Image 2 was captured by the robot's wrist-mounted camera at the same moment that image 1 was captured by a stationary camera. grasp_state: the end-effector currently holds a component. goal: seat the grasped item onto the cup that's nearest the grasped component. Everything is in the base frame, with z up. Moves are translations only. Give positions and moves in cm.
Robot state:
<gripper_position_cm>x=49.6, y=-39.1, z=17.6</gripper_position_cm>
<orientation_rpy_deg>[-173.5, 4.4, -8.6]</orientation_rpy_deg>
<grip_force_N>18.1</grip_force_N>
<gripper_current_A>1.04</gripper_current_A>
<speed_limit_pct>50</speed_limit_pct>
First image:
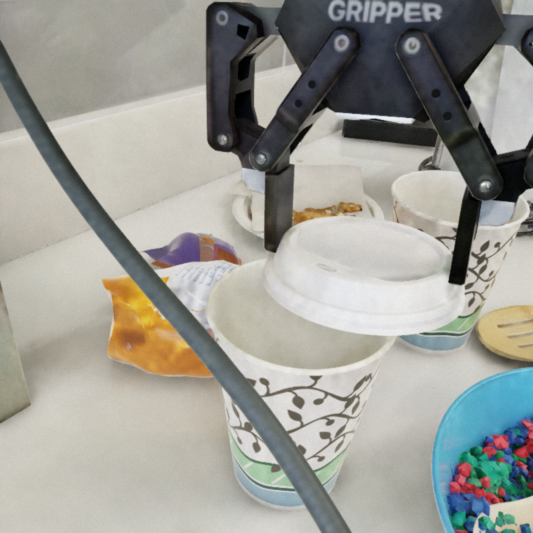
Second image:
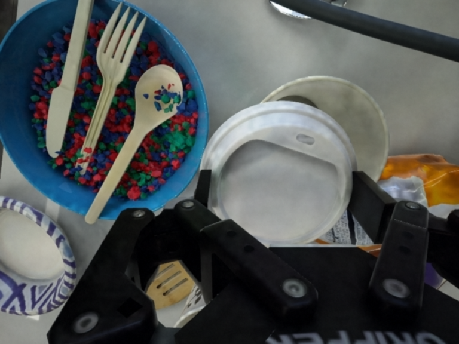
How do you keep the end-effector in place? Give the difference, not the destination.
x=0.0, y=0.0, z=0.0
